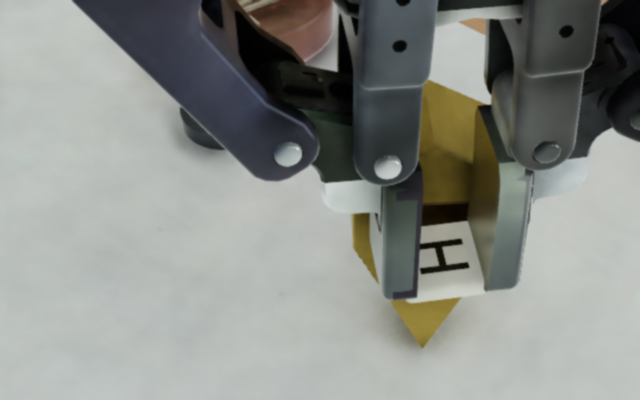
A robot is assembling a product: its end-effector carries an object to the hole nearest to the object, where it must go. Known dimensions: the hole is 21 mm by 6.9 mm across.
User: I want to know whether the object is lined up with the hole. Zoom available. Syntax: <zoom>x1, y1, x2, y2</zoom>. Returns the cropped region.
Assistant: <zoom>330, 160, 520, 350</zoom>
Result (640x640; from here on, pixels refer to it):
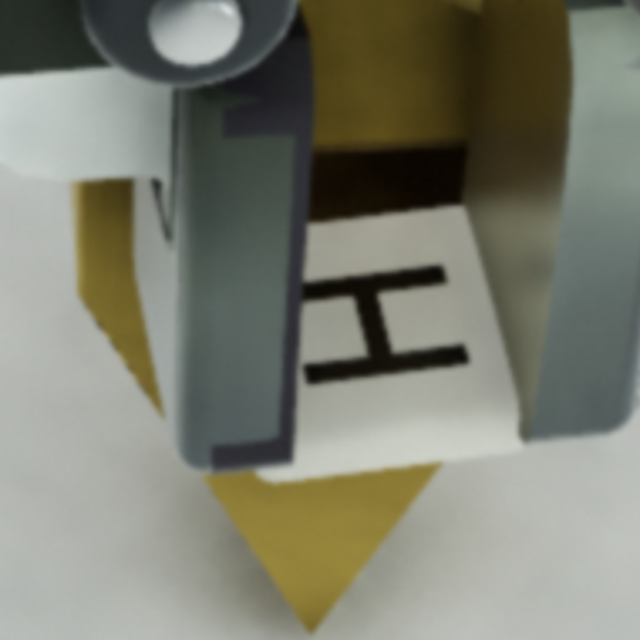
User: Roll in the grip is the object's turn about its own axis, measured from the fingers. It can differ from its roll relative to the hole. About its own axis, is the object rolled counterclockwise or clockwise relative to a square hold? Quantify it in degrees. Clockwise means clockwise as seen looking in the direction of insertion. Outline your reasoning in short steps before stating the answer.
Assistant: Across its leading end, its midline runs from (209, 252) to (475, 218)
Square in the fingers, that would run from (209, 250) to (475, 221)
So it's rolled about 2° counterclockwise
Answer: Counterclockwise, 2°
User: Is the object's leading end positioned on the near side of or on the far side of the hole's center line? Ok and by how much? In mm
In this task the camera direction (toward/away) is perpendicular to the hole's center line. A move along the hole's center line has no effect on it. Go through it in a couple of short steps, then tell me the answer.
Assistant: Leading end at (342, 235), hole at (340, 187)
Gap along the axis ≈ 1.4 mm
Pushed straight in, it lands at (340, 221)
Its miss has a component of 33.8 px to the far side
Scale that way ≈ 9.98 px/mm
Offset = 33.8 / 9.98 = 3.4 mm
Answer: Far side, 3.4 mm
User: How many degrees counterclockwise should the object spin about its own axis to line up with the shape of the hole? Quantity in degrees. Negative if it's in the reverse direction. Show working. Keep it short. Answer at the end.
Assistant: Across its leading end, its midline runs from (209, 252) to (475, 218)
Matched to the hole, that would run from (209, 249) to (475, 221)
So it's rolled about 2° counterclockwise
Answer: -2
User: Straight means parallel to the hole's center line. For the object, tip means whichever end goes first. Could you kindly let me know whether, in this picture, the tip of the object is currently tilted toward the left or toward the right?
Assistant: The tip is tilted toward the left.
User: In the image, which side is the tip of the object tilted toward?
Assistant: Left
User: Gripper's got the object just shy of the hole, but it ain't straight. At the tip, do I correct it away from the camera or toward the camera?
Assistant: Away
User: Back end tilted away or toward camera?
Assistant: away
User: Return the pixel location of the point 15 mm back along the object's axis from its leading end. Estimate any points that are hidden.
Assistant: (385, 405)
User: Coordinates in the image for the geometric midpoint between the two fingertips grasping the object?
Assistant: (378, 370)
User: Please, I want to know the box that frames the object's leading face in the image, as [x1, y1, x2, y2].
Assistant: [209, 196, 477, 274]
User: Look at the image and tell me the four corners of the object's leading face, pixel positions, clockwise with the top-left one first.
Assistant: (209, 230), (477, 196), (474, 240), (209, 274)
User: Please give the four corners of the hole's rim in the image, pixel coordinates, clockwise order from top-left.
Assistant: (189, 158), (495, 144), (488, 215), (187, 228)
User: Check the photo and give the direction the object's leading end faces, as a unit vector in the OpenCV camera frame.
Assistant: [-0.11, -0.73, 0.67]
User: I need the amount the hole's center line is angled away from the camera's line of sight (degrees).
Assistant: 46°
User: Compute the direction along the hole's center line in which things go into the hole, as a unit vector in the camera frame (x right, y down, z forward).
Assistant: [-0.03, -0.70, 0.71]
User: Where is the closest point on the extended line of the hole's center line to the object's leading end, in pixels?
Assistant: (342, 201)
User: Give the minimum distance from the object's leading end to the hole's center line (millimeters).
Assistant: 3.4 mm
